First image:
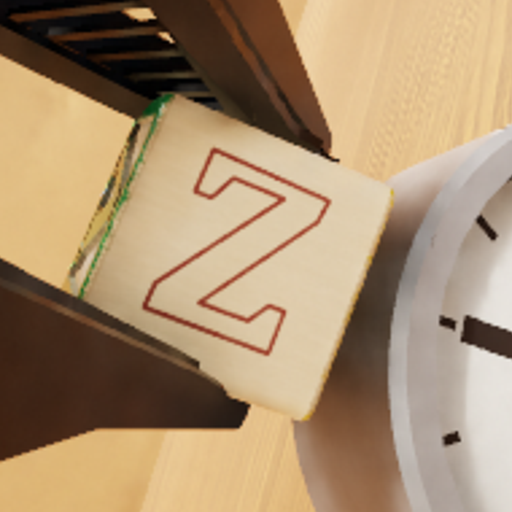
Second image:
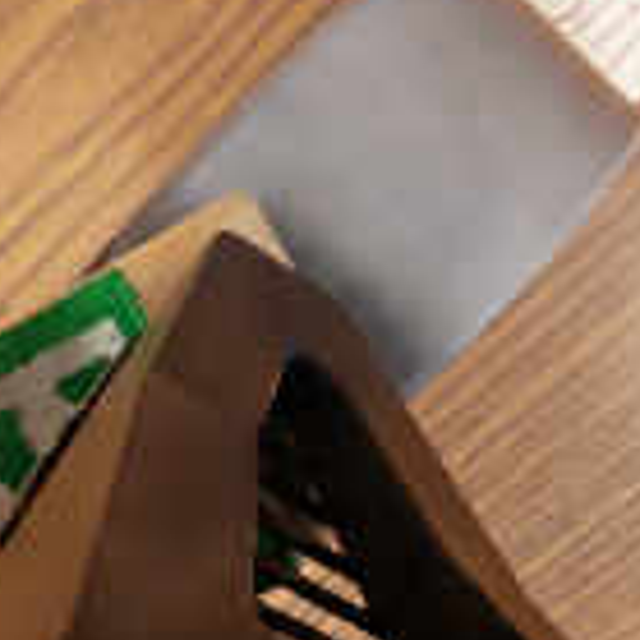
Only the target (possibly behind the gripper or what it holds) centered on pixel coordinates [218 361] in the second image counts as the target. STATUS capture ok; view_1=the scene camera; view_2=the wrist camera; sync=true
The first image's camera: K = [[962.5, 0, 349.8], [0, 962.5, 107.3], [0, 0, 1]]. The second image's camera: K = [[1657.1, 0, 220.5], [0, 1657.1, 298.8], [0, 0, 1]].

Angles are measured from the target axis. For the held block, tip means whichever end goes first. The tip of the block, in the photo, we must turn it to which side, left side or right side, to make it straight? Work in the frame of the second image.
left

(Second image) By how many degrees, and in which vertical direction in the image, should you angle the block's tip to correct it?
3° up

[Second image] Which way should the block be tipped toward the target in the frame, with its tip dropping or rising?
rising

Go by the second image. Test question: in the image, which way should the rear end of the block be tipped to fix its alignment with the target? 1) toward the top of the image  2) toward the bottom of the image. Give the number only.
2

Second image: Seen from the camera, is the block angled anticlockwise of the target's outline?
No

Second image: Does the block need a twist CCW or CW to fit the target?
It needs a 15° twist CCW.

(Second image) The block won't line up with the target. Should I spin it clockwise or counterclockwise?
Spin it 15° counterclockwise.
